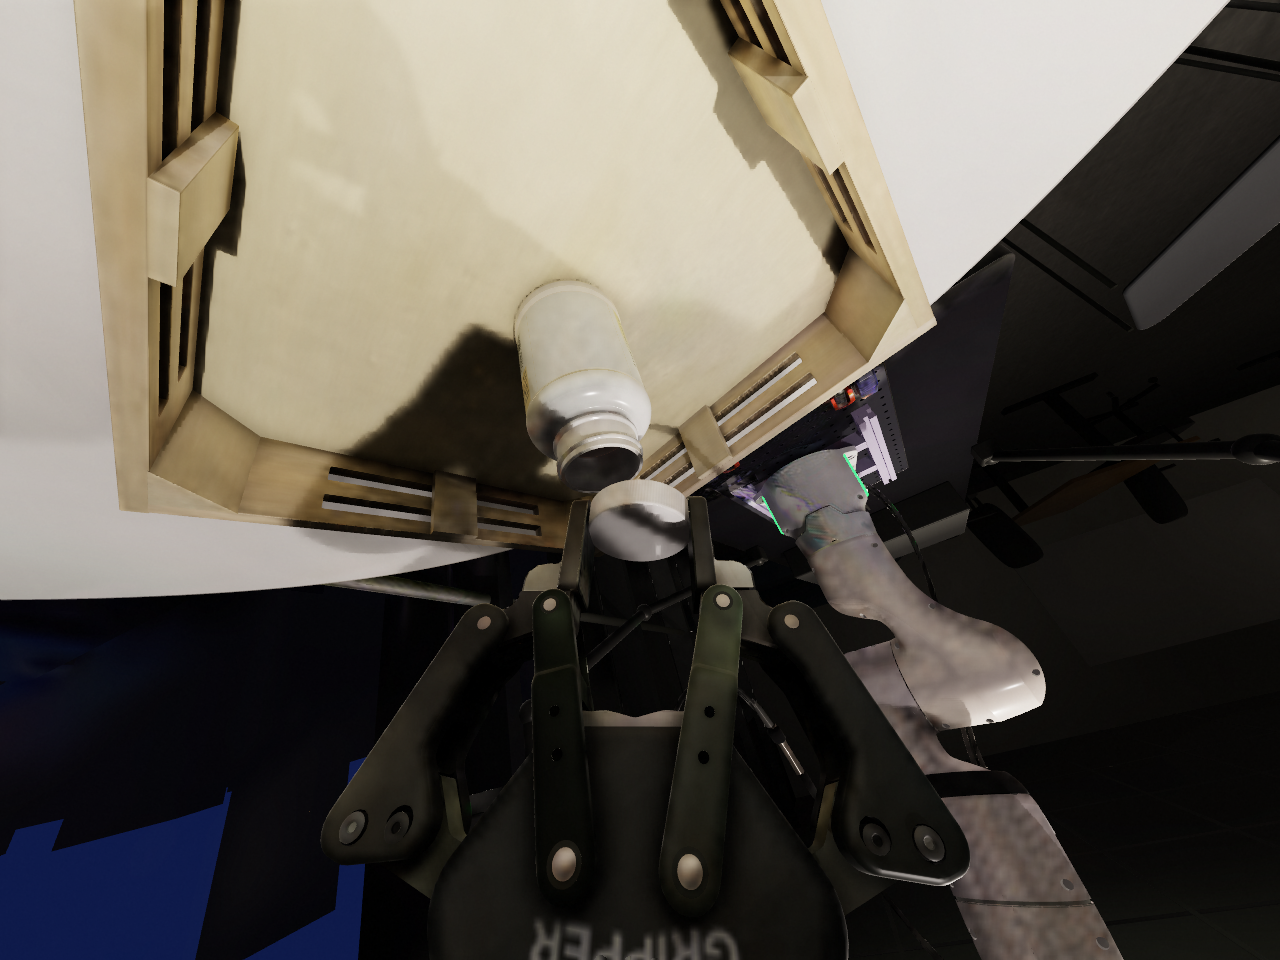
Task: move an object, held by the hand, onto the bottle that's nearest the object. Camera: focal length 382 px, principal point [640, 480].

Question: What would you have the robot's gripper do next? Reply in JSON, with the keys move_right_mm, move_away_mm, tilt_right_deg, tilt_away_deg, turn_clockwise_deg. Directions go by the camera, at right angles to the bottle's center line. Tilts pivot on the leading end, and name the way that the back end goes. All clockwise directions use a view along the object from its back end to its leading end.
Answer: {"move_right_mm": -10.4, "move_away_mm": -5.6, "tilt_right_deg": 14, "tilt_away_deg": 11, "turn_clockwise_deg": 0}

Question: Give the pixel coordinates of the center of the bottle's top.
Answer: [603, 470]

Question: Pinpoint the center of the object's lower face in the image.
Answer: [640, 512]

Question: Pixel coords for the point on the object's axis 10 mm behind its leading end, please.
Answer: [639, 533]

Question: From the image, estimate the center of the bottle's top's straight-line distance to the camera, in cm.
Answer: 16.1 cm

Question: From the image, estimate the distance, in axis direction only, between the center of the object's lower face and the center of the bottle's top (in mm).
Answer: 21 mm

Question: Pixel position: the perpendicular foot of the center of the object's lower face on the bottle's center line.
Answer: [613, 513]

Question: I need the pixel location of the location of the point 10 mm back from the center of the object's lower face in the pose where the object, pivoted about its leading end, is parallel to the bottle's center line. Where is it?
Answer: [646, 534]

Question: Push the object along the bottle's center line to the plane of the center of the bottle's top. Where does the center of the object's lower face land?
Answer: [628, 471]
